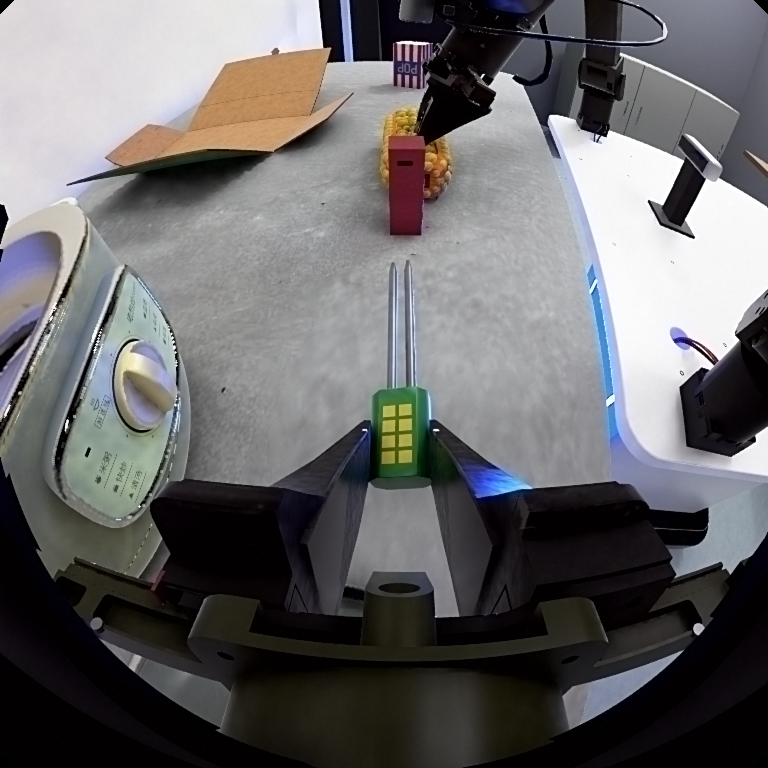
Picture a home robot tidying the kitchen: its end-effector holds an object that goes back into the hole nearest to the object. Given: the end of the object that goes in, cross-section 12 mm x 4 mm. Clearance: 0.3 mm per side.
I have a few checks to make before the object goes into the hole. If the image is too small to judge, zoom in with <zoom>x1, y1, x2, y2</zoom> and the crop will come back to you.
<zoom>290, 110, 510, 330</zoom>
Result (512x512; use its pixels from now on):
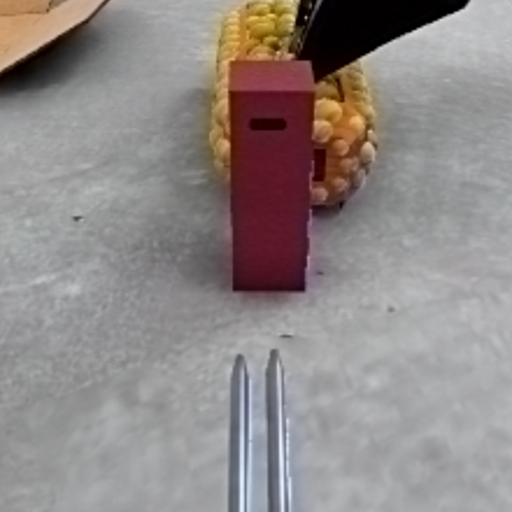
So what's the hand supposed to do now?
Roll the object 12 deg clockwise, as seen from its rear end. Shift the object 5 mm to the right and 2 mm nearer to the camera. Then guide it straight in.
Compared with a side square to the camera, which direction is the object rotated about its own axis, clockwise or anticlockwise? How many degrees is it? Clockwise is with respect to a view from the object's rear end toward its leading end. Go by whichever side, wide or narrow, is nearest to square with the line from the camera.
Anticlockwise, 11 deg
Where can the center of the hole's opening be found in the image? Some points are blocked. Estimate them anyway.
[267, 124]
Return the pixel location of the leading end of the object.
[257, 353]
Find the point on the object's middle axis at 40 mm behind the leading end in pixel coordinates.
[258, 482]
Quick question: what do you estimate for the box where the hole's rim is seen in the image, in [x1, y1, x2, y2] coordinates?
[248, 118, 286, 130]
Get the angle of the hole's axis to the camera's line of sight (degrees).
26 deg
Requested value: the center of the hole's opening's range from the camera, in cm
29.8 cm
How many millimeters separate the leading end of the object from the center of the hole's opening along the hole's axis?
118 mm
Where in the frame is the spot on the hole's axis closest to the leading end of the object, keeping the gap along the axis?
[279, 347]
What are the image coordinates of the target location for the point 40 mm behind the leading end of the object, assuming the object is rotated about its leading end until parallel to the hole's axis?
[259, 485]
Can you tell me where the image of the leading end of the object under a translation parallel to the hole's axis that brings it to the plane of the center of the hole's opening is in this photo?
[251, 129]
